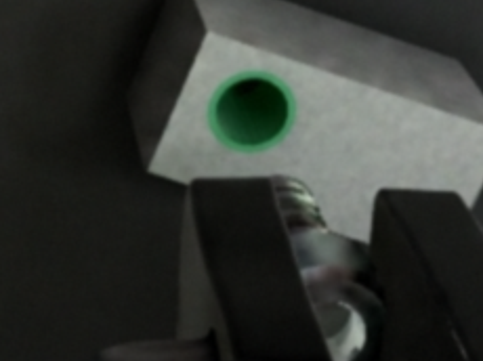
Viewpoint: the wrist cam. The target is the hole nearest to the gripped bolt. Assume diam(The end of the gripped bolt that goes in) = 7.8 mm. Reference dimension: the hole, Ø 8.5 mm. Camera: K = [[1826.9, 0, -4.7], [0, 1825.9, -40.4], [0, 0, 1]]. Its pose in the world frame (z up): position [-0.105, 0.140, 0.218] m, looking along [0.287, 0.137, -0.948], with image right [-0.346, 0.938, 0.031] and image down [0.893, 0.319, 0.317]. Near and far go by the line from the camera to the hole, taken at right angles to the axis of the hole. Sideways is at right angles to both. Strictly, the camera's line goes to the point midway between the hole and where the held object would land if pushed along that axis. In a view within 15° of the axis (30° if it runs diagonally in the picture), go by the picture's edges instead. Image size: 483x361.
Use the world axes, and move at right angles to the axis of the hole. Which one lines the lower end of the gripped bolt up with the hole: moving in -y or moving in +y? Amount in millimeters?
3.6 mm +y
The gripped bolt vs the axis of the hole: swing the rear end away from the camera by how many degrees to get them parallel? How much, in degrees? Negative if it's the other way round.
0
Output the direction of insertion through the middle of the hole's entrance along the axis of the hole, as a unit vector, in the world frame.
[0.00, 0.00, -1.00]
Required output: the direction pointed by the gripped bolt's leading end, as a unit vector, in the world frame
[0.00, -0.01, -1.00]
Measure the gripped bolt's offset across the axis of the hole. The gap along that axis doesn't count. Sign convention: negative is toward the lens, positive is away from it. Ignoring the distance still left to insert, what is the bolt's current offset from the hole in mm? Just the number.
-3.6
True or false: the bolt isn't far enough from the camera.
True
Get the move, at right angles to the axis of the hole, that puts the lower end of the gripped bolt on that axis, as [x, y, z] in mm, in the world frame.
[1.6, 3.6, 0.0]
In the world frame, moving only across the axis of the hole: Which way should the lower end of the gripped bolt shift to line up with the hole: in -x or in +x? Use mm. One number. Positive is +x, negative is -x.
1.6
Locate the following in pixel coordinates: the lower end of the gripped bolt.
(276, 210)
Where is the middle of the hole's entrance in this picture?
(251, 112)
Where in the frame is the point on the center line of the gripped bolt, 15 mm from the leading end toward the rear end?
(305, 284)
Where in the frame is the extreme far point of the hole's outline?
(264, 143)
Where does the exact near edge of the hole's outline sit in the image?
(239, 80)
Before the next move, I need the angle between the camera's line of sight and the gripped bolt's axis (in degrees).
28
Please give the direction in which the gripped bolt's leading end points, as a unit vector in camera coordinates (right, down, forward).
[-0.04, -0.32, 0.95]
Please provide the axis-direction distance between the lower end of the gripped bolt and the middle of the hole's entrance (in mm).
31.2
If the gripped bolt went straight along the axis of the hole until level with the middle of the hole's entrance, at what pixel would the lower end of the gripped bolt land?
(228, 90)
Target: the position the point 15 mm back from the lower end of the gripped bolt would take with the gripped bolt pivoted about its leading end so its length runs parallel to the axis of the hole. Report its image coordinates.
(304, 283)
